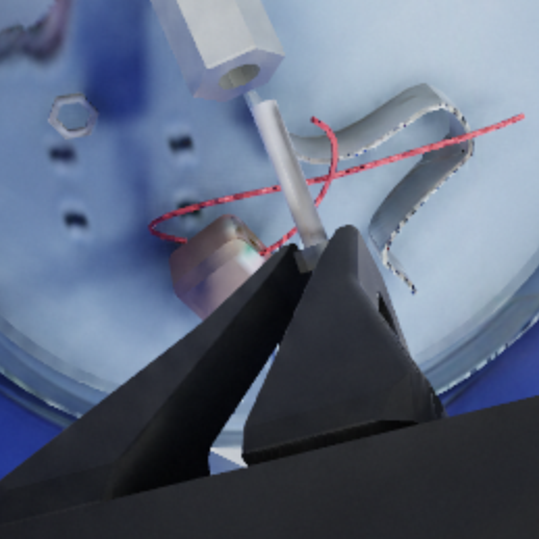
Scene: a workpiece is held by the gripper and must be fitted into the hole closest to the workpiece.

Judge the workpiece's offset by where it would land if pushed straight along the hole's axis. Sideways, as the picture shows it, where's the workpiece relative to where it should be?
Too far right
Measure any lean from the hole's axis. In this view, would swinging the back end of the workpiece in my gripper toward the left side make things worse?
Yes
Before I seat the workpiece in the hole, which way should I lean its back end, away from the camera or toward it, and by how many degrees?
Toward the camera, by 13 degrees.
